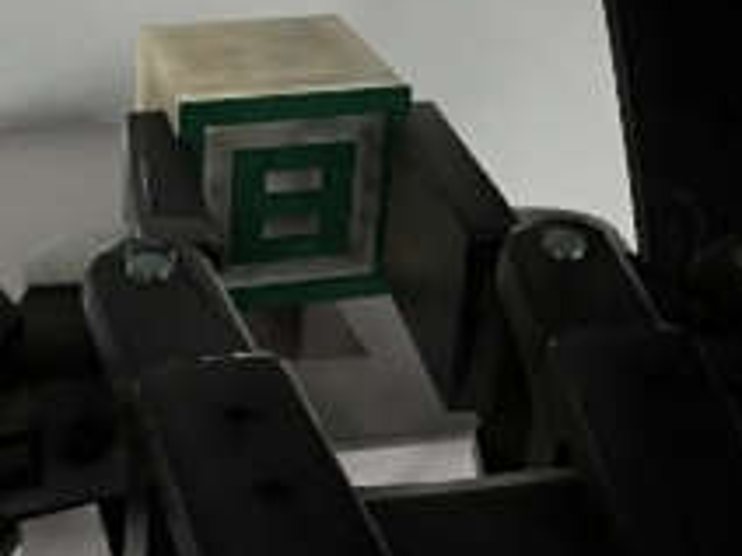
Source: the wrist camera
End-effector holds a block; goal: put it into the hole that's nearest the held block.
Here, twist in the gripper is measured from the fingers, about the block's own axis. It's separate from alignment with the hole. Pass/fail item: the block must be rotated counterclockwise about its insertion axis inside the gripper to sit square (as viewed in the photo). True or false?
False
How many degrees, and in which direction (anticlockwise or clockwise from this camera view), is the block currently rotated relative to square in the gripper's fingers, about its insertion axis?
6.4°, anticlockwise
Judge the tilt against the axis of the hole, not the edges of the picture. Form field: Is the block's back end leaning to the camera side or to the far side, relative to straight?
The back end leans 3.7° to the camera side.
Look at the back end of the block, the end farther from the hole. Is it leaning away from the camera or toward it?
Toward it
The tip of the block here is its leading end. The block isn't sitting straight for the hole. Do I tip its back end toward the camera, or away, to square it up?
Away
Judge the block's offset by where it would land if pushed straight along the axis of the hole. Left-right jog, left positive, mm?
2.9 mm
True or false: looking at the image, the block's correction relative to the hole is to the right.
False
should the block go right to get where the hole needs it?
no
